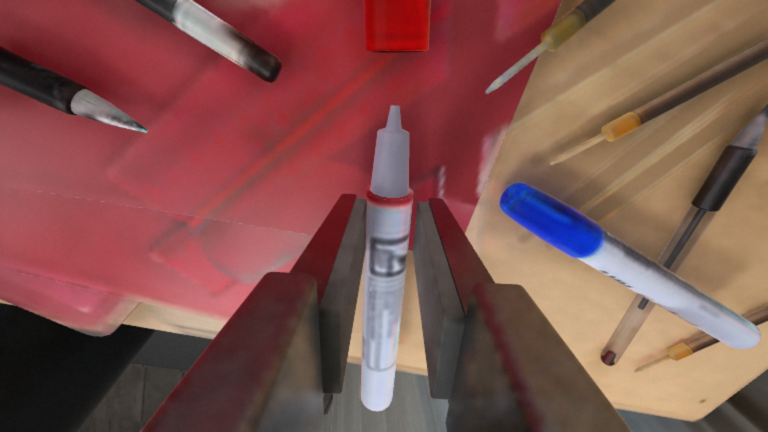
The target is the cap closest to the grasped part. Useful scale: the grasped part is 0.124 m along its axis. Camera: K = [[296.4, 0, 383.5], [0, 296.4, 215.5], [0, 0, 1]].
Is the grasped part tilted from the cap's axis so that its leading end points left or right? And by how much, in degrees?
Right, 4°

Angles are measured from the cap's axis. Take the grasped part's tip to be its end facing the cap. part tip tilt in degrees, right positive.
4
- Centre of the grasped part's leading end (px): (395, 105)
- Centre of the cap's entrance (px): (396, 51)
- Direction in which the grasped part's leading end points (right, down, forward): [0.06, -0.90, -0.43]
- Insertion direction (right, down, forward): [-0.01, -0.89, -0.46]

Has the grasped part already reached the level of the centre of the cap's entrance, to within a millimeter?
No
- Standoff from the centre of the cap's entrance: 12.8 mm
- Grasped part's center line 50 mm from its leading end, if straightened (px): (393, 258)
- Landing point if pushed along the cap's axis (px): (395, 51)
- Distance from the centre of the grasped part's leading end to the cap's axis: 1.9 mm
